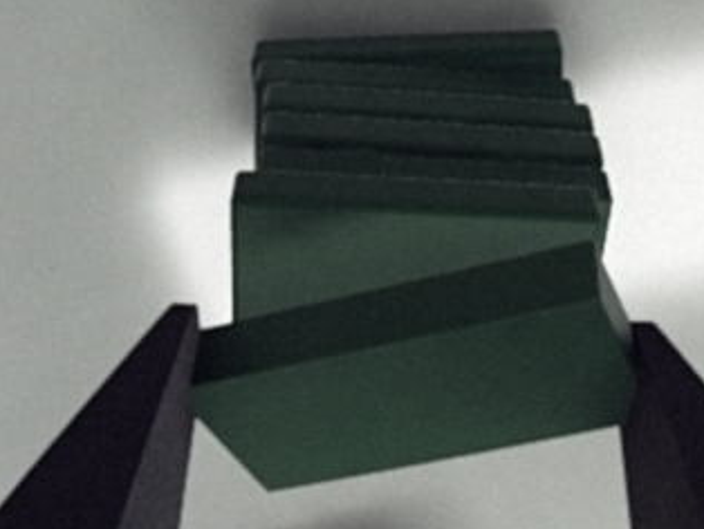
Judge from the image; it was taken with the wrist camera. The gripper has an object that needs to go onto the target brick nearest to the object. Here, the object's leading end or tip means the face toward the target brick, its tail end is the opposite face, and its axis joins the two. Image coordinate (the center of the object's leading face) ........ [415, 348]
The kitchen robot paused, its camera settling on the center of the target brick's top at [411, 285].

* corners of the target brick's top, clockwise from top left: [226, 196], [606, 216], [580, 365], [229, 348]
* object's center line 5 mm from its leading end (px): [415, 390]
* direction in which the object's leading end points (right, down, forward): [-0.03, -0.78, 0.63]
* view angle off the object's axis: 55 degrees
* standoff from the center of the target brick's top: 23 mm
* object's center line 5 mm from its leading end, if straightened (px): [416, 380]
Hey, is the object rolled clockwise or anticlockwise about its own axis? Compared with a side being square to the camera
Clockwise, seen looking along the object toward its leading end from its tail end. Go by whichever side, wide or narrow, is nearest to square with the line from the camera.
anticlockwise
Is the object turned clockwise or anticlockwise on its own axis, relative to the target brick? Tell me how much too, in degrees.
anticlockwise, 25 degrees
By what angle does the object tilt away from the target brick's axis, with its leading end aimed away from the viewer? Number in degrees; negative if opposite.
-16
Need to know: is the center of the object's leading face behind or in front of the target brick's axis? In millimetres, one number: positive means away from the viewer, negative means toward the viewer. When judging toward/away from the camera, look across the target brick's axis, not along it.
-9
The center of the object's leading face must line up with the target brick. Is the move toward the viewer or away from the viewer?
away
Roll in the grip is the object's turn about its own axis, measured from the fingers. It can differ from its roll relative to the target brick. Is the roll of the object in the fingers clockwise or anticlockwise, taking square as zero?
anticlockwise
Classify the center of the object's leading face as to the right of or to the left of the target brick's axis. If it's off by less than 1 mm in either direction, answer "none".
none
